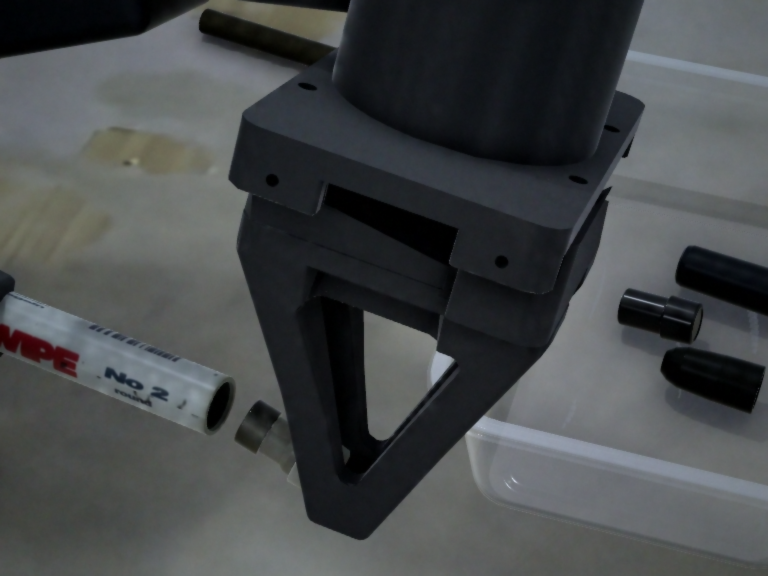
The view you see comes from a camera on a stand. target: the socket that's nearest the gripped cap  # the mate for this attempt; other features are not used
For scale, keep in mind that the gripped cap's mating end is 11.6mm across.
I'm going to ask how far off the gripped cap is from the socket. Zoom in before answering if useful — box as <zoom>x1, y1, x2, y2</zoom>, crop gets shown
<zoom>190, 330, 340, 480</zoom>
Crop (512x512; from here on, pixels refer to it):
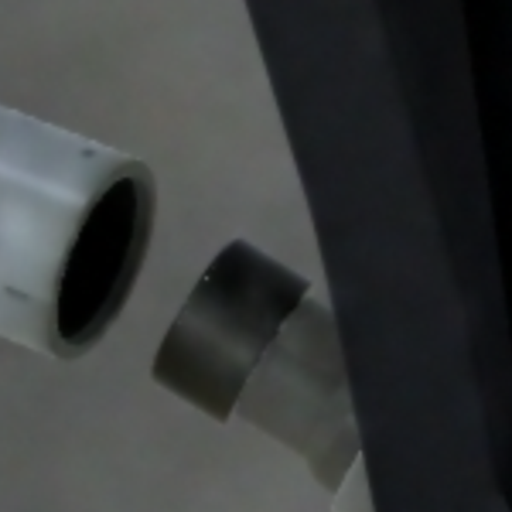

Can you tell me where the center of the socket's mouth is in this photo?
(104, 261)

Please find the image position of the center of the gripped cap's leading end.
(192, 306)

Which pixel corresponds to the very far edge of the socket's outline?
(134, 273)

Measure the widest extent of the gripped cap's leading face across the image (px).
172 px

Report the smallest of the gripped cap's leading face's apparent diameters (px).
20 px

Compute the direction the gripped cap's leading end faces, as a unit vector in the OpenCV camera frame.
[-0.85, -0.51, 0.09]

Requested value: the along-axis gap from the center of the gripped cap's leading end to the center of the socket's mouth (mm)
6.0 mm

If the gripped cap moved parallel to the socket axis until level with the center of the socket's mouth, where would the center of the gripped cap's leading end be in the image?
(116, 276)

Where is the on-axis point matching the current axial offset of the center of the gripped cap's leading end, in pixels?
(181, 291)

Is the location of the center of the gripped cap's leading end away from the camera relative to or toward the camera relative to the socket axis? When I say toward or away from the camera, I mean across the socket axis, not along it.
away

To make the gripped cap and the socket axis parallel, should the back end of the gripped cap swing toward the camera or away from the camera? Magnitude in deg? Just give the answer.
toward, 13.6 degrees

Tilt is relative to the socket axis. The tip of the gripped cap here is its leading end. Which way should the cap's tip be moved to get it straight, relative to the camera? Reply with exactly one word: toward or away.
away

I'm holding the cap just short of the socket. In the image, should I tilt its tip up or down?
Down
